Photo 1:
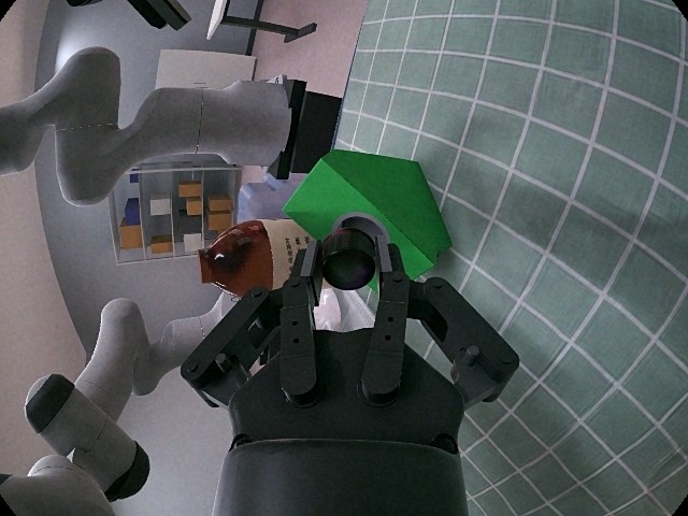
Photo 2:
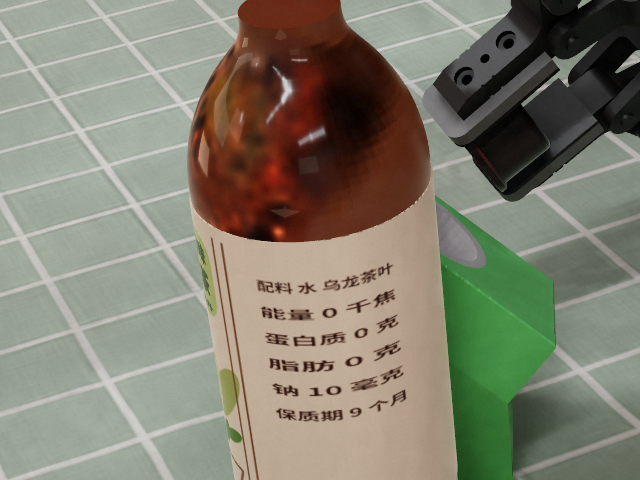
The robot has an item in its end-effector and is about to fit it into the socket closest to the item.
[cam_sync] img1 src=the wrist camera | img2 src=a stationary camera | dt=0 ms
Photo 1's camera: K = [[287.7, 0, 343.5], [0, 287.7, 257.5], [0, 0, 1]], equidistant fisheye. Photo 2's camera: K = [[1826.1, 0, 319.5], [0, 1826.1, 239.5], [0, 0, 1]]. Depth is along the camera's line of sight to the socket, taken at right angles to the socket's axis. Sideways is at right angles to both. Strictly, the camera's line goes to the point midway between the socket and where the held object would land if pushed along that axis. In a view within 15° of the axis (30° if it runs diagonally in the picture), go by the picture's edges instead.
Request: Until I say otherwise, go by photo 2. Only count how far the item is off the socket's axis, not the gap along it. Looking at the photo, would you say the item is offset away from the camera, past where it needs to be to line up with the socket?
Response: Yes

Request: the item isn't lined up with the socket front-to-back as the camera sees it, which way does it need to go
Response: forward, toward the camera

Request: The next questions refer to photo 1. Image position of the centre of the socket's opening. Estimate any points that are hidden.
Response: [359, 239]

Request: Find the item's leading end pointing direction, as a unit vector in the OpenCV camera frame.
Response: [0.01, -0.59, 0.80]

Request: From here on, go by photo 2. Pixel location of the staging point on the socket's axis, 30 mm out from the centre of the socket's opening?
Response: [490, 147]

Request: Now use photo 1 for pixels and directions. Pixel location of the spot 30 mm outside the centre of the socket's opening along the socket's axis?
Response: [346, 264]

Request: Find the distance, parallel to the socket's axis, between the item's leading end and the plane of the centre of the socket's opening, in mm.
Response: 24.1 mm

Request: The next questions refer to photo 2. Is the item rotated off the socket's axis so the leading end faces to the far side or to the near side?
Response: near side

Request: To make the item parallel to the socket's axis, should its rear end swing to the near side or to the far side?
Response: near side

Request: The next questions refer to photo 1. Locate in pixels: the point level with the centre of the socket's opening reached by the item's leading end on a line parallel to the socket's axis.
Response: [359, 231]

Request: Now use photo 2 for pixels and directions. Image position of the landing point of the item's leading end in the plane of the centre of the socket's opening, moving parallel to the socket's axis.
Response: [420, 208]

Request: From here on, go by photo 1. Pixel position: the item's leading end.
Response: [348, 250]

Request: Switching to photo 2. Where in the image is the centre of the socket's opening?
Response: [431, 221]

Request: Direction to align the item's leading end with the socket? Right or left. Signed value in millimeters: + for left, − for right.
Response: -5.2

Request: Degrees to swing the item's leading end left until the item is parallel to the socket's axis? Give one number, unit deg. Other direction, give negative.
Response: -12

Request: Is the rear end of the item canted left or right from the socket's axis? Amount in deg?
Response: right, 12°

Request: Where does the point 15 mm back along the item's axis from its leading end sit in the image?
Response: [505, 118]

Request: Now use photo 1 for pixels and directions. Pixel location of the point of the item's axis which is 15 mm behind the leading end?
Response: [348, 265]

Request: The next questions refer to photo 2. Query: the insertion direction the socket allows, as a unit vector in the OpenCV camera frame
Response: [-0.58, 0.74, 0.33]

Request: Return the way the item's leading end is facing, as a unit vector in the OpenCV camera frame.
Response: [-0.77, 0.62, 0.11]

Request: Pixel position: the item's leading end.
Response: [467, 149]
